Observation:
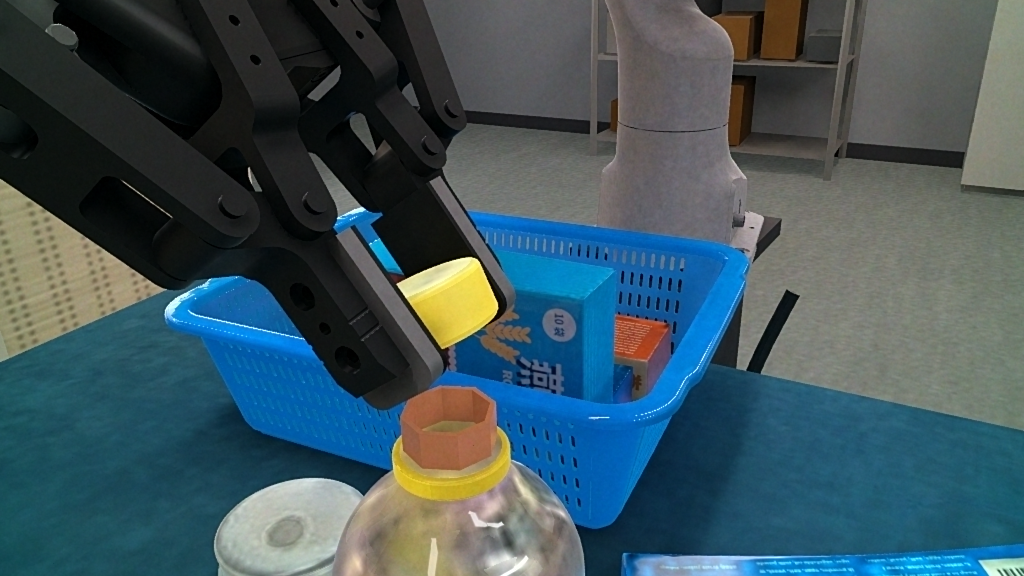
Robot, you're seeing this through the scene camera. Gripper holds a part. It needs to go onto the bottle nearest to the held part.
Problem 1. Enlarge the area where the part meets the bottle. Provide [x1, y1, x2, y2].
[320, 190, 610, 480]
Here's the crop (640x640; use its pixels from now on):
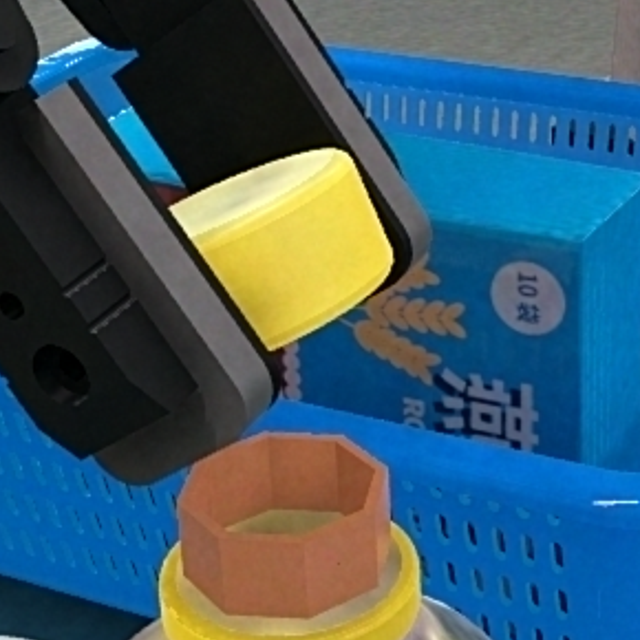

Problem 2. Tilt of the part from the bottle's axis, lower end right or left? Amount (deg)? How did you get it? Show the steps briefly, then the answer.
Lower end at (272, 317)
10 mm back along its center line: (234, 234)
If it were straight, that would be at (266, 232)
The difference has a component of 32.5 px left
At about 9.52 px/mm, that's 32.5 / 9.52 = 3.4 mm
Its rear end leans asin(3.4 / 10) = 20° that way, so its lower end points right
Answer: right, 20°

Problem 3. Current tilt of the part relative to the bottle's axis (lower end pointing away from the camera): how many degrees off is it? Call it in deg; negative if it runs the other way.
-13

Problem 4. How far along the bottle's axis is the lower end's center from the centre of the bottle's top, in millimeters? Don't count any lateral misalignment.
21.3 mm

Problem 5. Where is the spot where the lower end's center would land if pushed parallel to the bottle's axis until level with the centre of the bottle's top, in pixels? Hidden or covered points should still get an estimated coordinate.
(284, 487)
